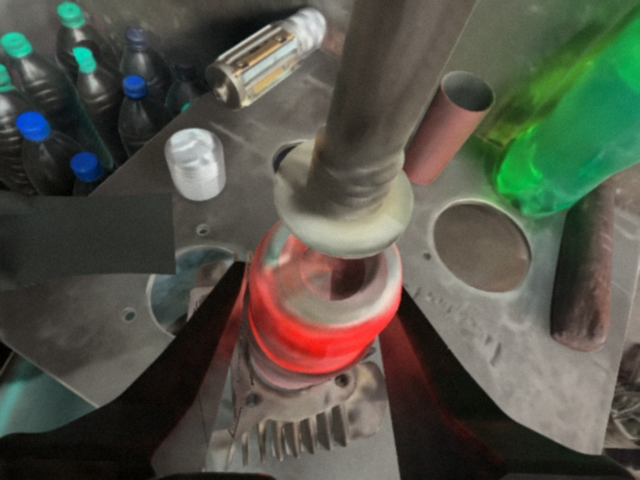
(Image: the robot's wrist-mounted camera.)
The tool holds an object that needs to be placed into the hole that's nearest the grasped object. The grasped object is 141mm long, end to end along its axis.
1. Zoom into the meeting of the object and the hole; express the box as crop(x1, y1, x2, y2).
crop(220, 190, 480, 450)
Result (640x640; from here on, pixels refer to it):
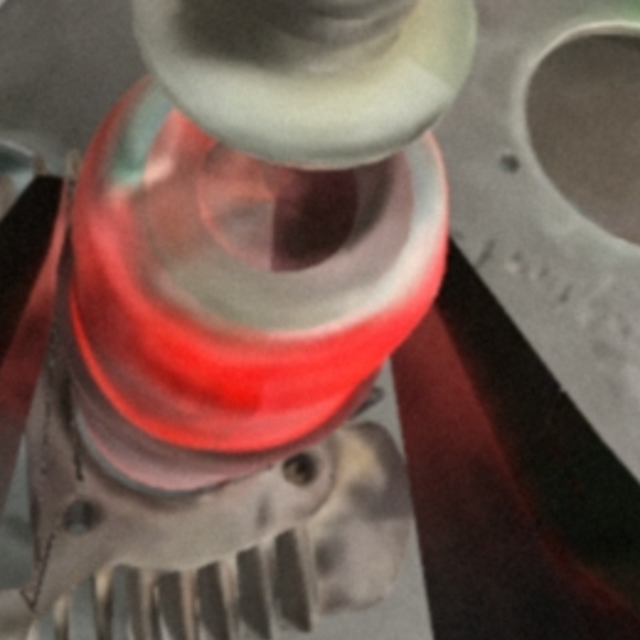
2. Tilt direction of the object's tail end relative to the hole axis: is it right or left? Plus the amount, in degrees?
Left, 1°
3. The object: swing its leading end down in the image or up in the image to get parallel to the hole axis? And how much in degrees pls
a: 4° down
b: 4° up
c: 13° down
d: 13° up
a
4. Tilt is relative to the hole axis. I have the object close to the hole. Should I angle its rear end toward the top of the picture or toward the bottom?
Top
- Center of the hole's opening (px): [177, 388]
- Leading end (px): [181, 381]
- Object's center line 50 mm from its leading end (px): [200, 343]
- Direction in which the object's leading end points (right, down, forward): [-0.13, 0.38, 0.92]
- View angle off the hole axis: 12°
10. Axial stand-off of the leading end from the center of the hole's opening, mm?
Hard to tell when looking along the axis: probably 0 to 10 mm. A side view would settle it.
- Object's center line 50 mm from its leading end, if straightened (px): [207, 325]
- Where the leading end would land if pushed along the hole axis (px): [178, 387]
